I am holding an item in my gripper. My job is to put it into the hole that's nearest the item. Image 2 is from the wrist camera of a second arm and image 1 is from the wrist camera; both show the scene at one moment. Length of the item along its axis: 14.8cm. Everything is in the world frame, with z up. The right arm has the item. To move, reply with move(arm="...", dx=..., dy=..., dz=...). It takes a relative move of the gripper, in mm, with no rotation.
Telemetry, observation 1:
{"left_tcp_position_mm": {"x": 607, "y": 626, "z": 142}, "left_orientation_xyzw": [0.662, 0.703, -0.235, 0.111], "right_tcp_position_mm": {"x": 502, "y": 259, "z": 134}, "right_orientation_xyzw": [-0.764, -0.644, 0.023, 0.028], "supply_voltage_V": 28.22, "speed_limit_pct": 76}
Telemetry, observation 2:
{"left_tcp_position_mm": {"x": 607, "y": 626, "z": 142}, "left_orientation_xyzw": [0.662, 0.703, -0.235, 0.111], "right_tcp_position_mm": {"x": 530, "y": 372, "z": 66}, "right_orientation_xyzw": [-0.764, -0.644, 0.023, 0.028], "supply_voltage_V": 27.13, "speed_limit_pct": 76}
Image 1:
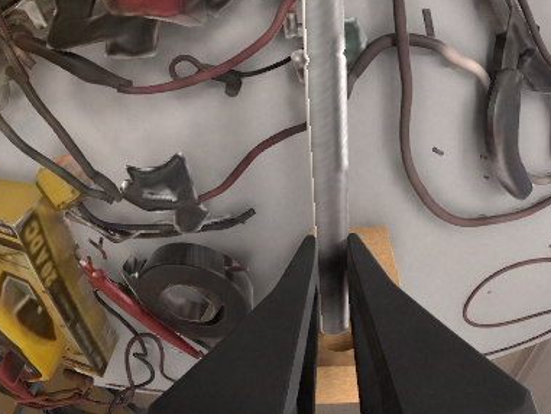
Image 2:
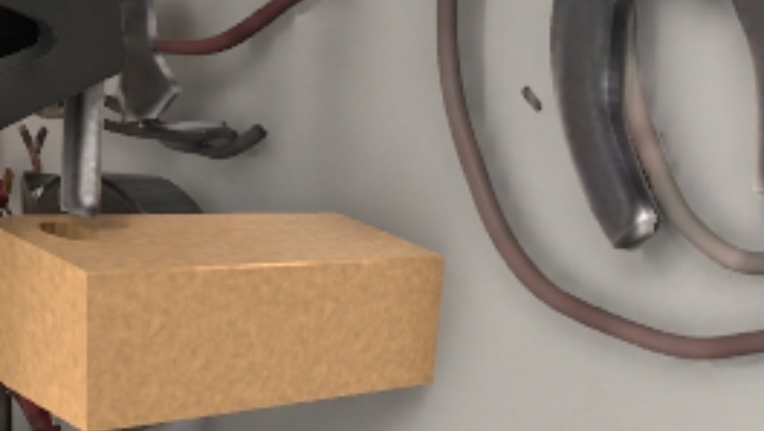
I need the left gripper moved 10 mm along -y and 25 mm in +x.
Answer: move(arm="left", dx=25, dy=-10, dz=0)
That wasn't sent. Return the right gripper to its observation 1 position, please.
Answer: move(arm="right", dx=-28, dy=-113, dz=68)
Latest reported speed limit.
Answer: 76%
